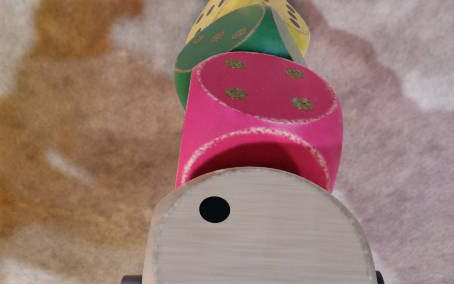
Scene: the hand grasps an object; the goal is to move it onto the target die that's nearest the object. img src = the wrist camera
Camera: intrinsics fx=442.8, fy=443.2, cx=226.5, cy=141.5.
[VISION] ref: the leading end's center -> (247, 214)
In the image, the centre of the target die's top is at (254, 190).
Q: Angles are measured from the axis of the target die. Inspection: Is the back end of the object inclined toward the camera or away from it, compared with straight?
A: The back end is inclined 13° away from the camera.

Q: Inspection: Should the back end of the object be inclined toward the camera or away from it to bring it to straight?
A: The back end should be inclined 13° toward the camera.

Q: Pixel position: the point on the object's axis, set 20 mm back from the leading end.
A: (249, 280)

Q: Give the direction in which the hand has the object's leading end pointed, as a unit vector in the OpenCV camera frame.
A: [0.01, -0.75, 0.66]

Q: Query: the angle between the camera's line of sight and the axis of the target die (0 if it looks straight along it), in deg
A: 42°

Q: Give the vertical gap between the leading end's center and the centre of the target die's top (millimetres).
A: 10 mm

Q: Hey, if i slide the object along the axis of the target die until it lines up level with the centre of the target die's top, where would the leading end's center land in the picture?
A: (246, 190)
